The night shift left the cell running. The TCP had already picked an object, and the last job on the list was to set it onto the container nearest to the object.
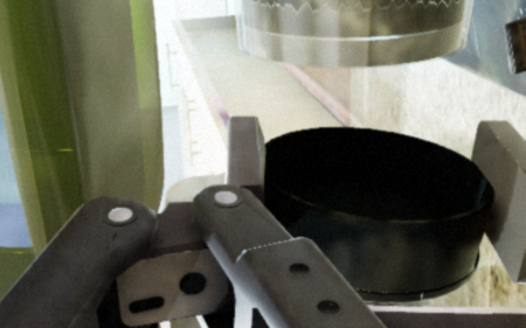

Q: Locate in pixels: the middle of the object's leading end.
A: x=371, y=167
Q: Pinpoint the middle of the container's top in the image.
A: x=349, y=43
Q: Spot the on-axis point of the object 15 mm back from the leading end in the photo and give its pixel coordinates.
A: x=362, y=224
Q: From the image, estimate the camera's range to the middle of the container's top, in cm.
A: 15.6 cm
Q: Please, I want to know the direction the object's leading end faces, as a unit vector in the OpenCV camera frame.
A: [0.05, -0.91, -0.42]
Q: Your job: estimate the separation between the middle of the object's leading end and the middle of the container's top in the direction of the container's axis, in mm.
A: 28.7 mm
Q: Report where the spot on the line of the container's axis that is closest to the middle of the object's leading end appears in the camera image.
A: x=348, y=164
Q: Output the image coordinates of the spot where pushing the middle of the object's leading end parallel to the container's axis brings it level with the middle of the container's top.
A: x=374, y=43
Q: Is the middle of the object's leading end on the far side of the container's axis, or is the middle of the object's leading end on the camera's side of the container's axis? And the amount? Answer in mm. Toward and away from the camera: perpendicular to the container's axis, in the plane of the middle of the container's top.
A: camera's side, 1.5 mm
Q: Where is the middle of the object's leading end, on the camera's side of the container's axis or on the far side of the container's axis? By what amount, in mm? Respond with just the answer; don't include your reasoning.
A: camera's side, 1.5 mm
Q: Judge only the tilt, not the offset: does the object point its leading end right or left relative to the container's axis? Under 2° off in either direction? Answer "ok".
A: right
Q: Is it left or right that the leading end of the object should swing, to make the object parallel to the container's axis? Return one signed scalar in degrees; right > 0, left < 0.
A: -7
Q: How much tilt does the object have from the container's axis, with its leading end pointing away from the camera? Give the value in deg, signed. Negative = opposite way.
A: -1
